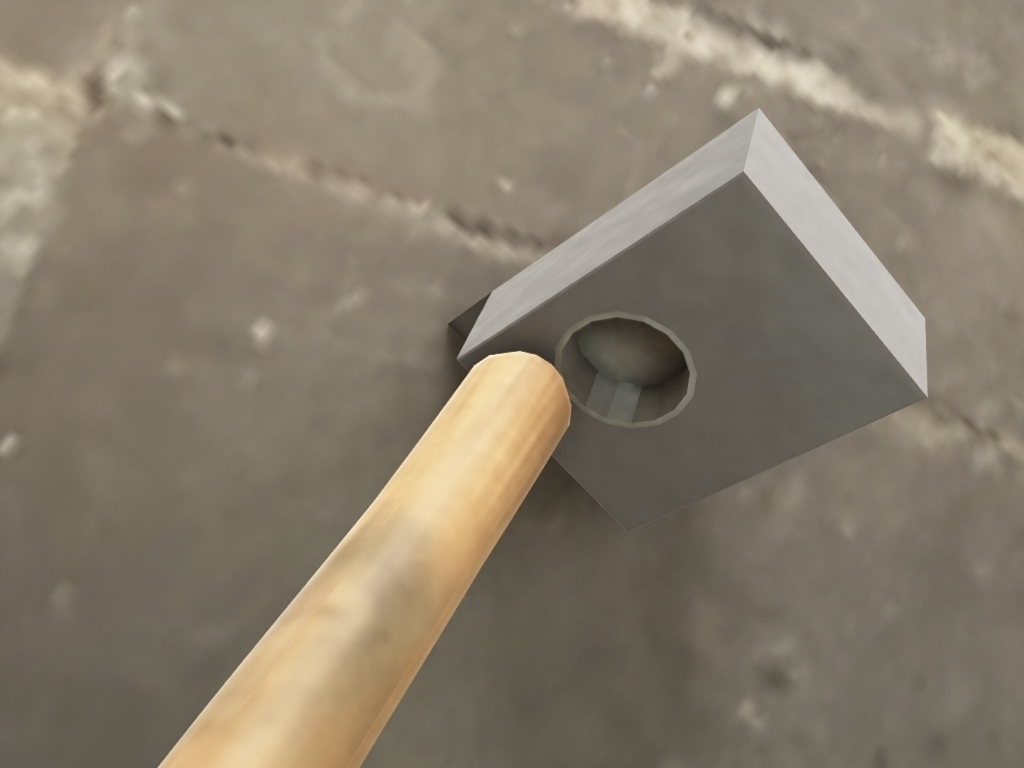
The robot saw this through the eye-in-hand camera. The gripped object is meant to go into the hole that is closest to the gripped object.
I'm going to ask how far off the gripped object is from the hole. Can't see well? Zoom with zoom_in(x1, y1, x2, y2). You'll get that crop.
zoom_in(300, 100, 920, 720)
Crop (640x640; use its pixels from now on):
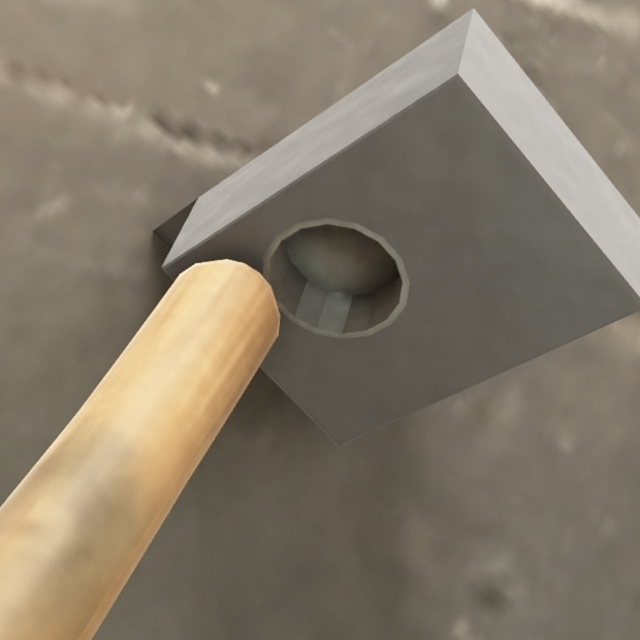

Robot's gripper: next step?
Tilt the gripped object's rear end 4° right and 6° away from the camera, pivoting on its leading end. Shift the gripped object 21 mm right and 13 mm toward the camera. Then push it straight in.
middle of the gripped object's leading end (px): (232, 298)
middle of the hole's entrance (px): (334, 280)
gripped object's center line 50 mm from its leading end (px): (160, 418)
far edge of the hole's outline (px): (314, 327)
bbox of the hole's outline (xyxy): [269, 225, 401, 332]
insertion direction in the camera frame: [0.27, -0.60, 0.76]
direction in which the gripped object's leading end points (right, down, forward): [0.31, -0.49, 0.81]
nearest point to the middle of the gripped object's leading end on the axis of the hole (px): (331, 291)
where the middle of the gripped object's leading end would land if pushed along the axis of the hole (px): (237, 288)
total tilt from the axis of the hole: 7°
